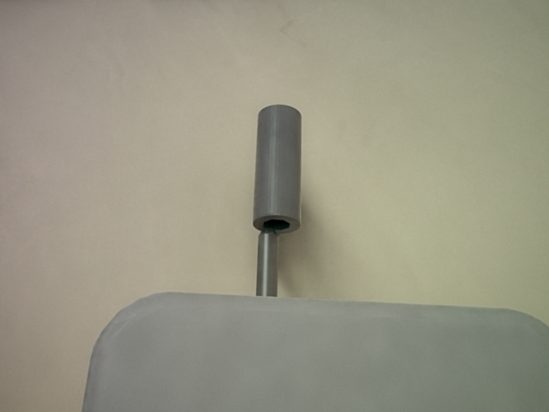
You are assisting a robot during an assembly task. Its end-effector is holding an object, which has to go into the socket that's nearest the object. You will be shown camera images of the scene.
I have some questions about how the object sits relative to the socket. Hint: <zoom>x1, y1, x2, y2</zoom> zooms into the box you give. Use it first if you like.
<zoom>200, 190, 320, 310</zoom>
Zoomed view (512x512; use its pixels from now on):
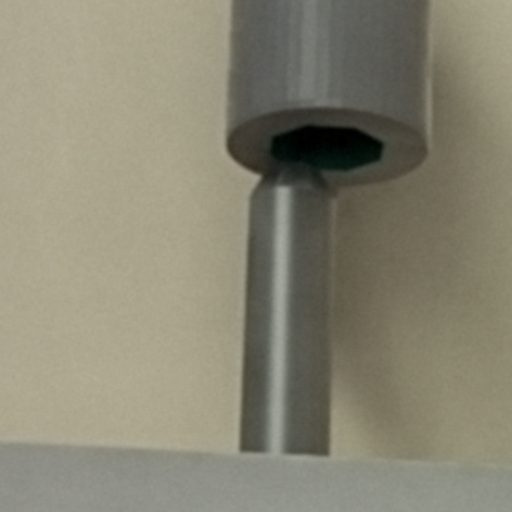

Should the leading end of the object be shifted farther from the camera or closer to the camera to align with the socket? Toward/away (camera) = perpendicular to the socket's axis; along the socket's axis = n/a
closer

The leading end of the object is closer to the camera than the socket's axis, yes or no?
no

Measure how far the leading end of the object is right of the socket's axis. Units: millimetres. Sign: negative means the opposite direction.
-3

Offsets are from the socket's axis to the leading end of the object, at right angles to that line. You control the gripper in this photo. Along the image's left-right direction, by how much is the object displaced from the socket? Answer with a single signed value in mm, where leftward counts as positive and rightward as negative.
+3 mm
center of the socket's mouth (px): (327, 148)
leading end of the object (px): (293, 169)
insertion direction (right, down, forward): [0.03, -0.90, 0.43]

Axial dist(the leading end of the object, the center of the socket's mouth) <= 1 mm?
yes
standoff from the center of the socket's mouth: 0 mm
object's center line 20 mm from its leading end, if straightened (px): (284, 406)
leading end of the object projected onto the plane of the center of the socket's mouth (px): (293, 165)
